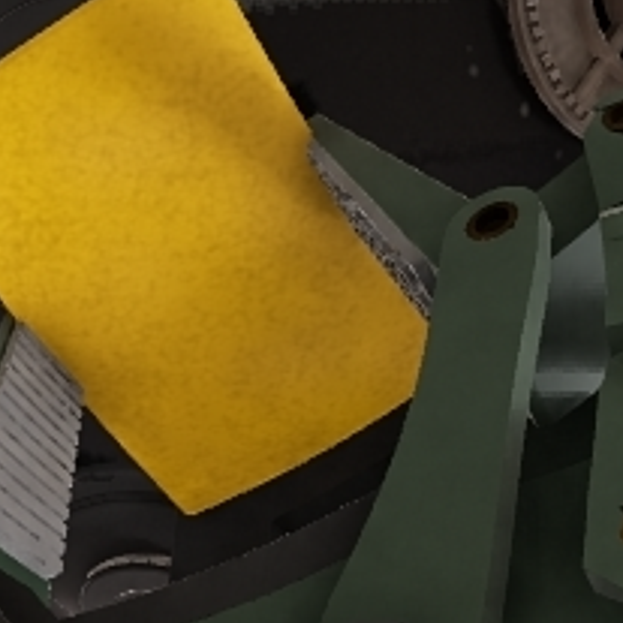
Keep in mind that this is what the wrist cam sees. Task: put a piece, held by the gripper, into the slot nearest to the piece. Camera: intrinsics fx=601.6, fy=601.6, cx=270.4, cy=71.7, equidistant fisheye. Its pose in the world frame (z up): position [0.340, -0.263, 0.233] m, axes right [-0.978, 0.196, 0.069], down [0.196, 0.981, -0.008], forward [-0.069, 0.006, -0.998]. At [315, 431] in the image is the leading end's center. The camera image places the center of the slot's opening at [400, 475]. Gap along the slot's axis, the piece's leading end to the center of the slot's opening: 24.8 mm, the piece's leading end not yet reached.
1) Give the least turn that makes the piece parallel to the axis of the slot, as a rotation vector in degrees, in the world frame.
[5, 2, 1]
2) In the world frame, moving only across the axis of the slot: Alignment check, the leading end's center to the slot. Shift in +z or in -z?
+z
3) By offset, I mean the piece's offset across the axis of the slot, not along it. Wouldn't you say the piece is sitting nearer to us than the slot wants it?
No
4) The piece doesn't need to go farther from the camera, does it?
No, it doesn't.
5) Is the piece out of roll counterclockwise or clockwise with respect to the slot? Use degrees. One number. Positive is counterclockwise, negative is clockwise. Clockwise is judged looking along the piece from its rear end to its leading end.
0
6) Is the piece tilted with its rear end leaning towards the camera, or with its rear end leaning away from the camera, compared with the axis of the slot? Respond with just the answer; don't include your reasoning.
Towards
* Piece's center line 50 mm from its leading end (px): [207, 294]
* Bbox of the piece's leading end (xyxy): [187, 333, 461, 521]
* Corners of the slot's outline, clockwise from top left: [269, 520], [510, 372], [545, 407], [276, 570]
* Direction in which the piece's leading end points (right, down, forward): [0.52, 0.85, 0.12]
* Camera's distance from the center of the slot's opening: 17.5 cm
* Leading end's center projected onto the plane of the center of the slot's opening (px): [362, 486]
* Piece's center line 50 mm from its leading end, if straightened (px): [203, 289]
